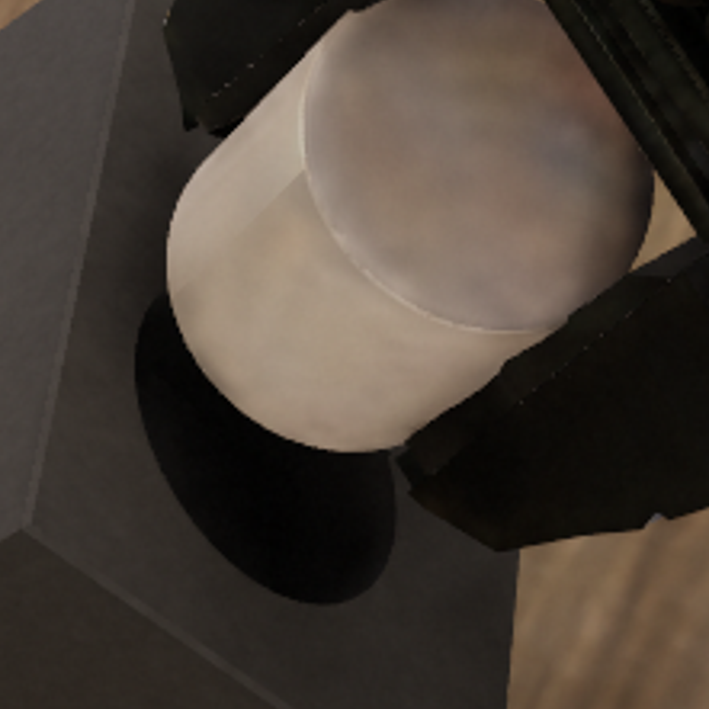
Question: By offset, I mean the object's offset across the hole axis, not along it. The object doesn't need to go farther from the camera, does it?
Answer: No, it doesn't.
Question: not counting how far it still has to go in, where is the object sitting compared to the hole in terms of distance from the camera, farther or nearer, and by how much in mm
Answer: farther, 3 mm
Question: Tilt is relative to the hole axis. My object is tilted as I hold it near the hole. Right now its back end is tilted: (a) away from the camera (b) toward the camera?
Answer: b
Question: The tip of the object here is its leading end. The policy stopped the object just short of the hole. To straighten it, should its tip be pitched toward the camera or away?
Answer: Its tip should be pitched toward the camera.
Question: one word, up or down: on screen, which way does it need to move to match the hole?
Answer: down
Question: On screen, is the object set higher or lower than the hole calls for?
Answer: higher
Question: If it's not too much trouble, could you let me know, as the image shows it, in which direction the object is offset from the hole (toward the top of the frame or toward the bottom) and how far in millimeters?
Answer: Toward the top of the frame, 8 mm
